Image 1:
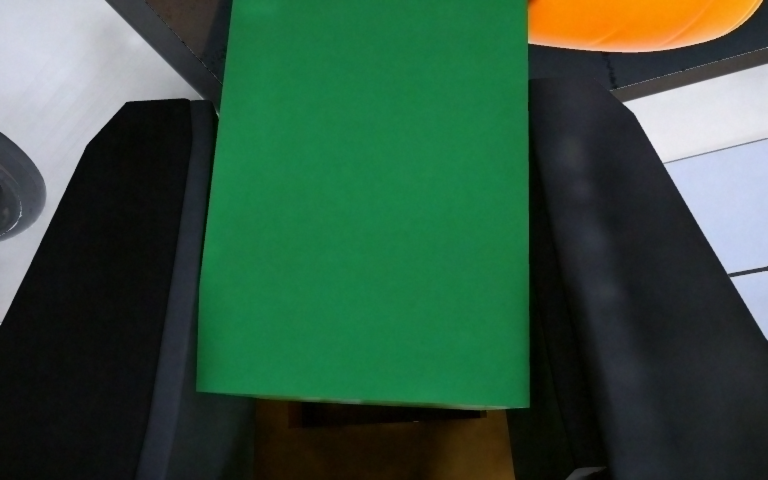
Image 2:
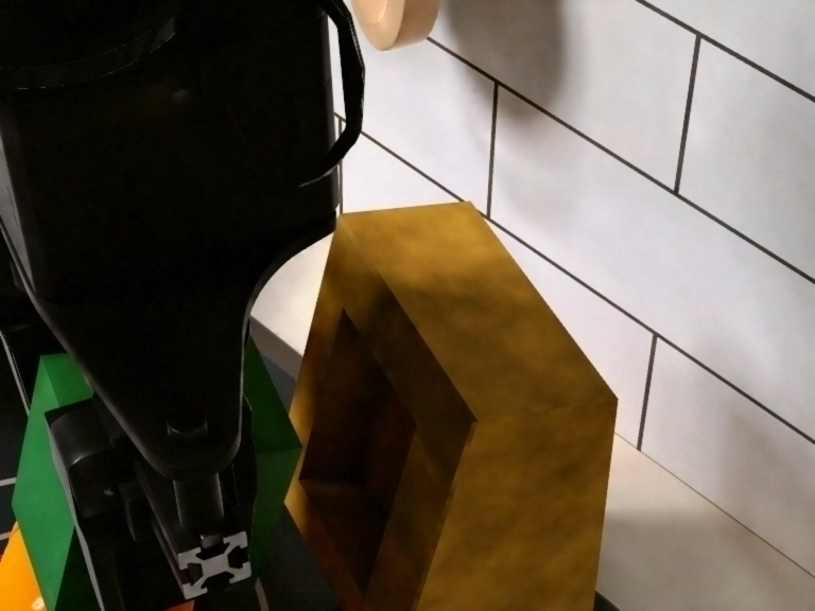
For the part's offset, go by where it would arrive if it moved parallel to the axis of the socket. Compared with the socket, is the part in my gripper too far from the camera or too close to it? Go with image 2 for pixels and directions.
It's too far from the camera.
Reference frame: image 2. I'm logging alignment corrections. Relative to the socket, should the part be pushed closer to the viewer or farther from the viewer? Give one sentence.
It should be pushed closer to the viewer.
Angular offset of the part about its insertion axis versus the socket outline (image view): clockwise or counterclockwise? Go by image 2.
clockwise
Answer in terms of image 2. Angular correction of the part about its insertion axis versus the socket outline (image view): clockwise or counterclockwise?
counterclockwise
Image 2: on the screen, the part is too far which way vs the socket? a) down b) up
b
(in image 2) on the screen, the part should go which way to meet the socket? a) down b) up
a
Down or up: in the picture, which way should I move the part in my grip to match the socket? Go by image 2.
down
